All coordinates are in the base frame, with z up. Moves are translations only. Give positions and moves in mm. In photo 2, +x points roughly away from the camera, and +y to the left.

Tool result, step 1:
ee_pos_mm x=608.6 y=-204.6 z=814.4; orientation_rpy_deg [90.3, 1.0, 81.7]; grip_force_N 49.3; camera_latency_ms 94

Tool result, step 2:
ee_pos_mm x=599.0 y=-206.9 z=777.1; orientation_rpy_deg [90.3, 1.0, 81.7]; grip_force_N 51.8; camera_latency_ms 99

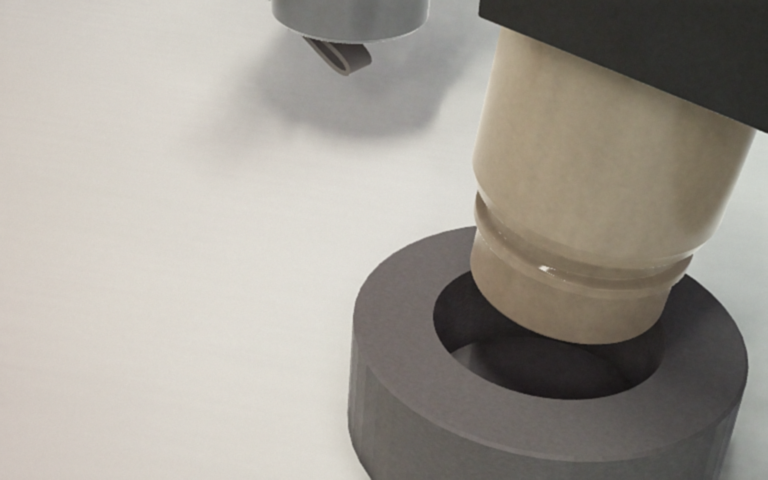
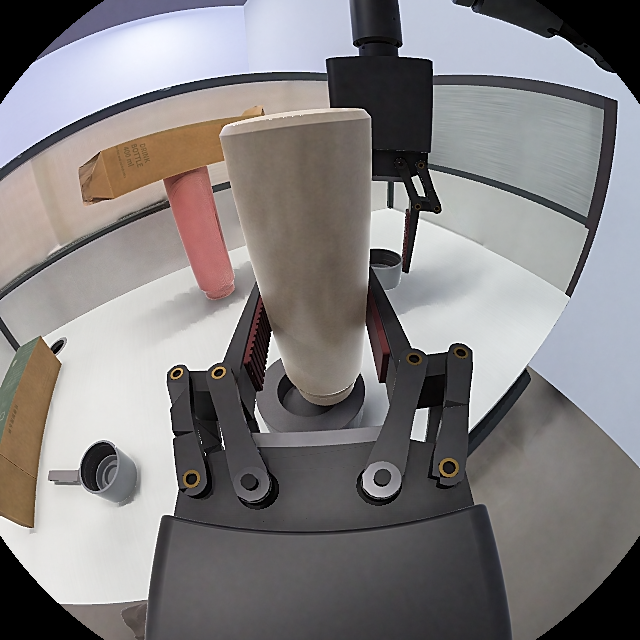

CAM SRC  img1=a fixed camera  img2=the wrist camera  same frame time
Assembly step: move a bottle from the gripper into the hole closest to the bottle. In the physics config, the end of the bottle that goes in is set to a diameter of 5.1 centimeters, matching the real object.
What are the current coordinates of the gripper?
x=599.0 y=-206.9 z=777.1
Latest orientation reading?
[90.3, 1.0, 81.7]
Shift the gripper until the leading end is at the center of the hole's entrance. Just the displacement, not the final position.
x=-2.9 y=14.2 z=-4.1
